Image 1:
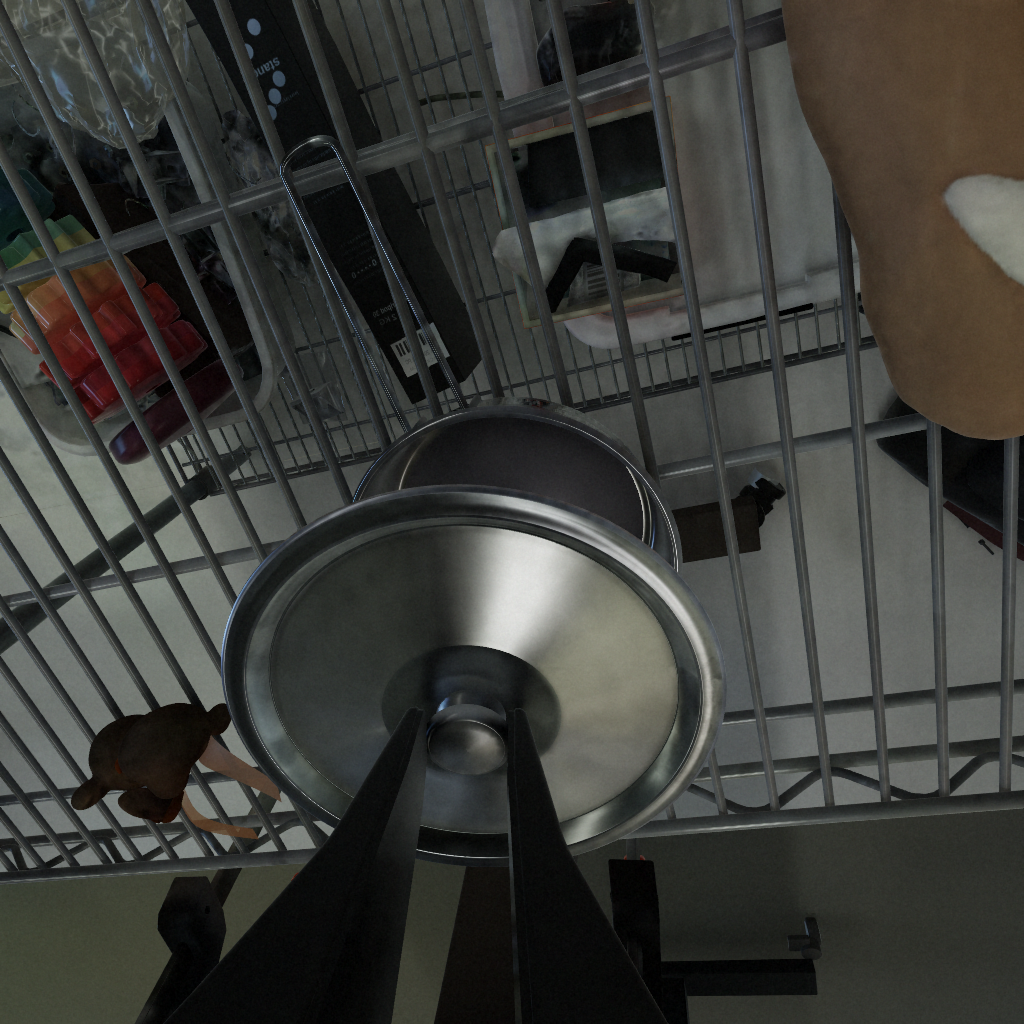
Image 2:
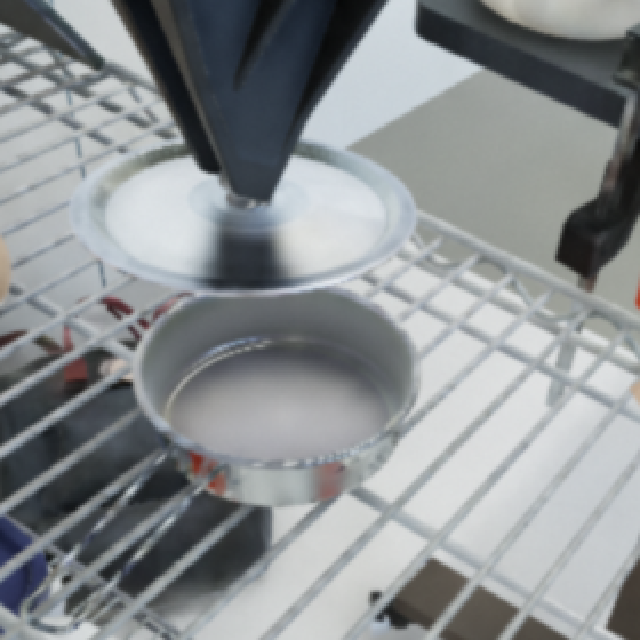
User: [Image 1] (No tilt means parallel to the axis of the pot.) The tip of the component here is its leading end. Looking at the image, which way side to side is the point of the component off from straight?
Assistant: Left
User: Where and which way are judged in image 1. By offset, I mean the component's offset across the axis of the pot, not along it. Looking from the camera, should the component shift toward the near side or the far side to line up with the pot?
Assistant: Far side
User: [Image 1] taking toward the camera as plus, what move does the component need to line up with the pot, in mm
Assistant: -9 mm
